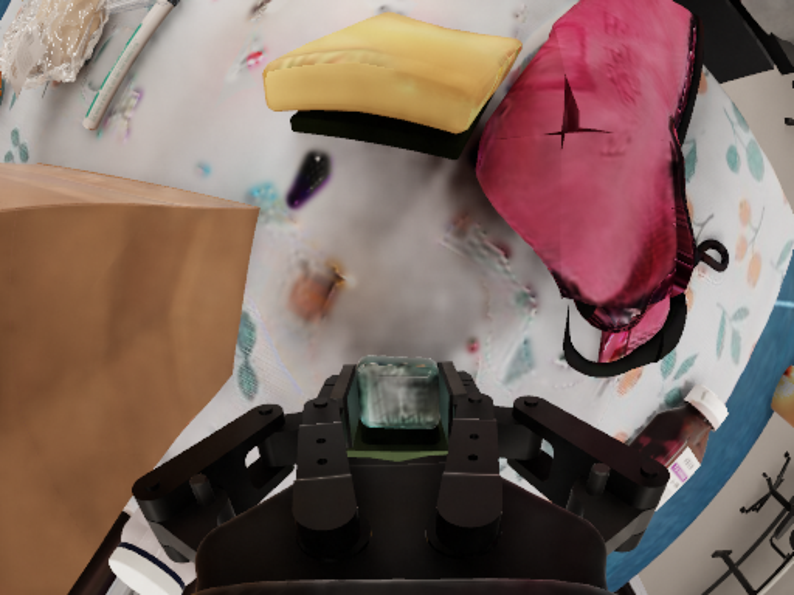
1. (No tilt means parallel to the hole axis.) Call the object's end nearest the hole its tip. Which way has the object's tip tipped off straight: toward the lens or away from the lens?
Toward the lens, by 5°.
